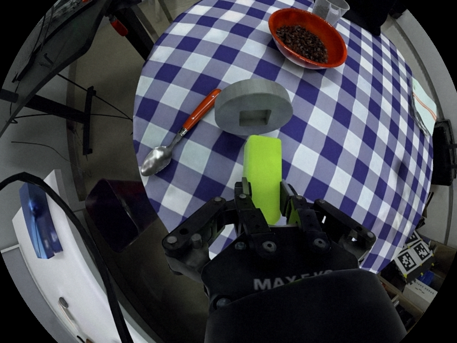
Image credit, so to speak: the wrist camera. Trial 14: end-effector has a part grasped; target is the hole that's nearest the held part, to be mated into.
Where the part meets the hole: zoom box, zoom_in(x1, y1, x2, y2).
zoom_in(170, 60, 340, 230)
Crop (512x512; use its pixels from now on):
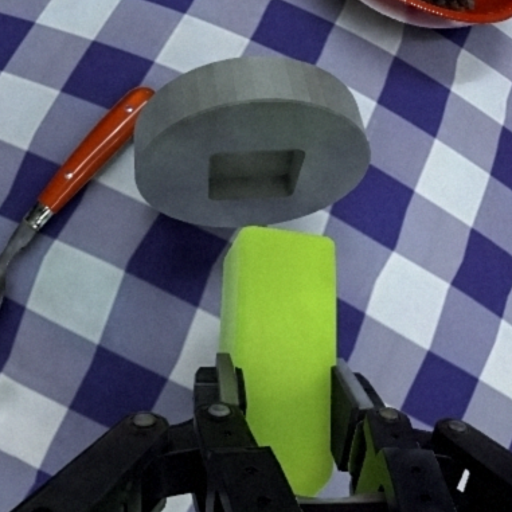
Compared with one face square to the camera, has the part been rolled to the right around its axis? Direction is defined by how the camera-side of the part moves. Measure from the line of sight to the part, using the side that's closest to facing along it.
yes
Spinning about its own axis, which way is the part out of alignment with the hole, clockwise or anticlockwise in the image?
It's out clockwise.
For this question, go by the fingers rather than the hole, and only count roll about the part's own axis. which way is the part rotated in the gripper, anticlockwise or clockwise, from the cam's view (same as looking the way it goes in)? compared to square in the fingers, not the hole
clockwise
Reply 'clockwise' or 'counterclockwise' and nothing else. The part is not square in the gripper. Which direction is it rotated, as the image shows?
clockwise
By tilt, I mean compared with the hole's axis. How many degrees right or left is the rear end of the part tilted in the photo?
8° left.
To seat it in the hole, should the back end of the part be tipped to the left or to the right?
right
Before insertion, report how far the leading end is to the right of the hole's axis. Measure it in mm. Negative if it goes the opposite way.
4.4
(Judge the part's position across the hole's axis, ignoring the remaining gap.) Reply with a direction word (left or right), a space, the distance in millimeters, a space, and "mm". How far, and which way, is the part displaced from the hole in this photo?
right 4.4 mm
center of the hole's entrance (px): (254, 176)
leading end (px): (276, 246)
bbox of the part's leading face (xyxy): [223, 221, 335, 266]
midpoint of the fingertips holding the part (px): (276, 380)
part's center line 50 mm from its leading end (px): (273, 385)
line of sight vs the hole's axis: 59°
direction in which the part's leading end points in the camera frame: [0.07, -0.98, 0.21]
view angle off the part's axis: 67°
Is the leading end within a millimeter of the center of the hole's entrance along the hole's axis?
no
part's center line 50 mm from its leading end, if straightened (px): (293, 384)
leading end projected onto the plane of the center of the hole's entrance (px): (266, 175)
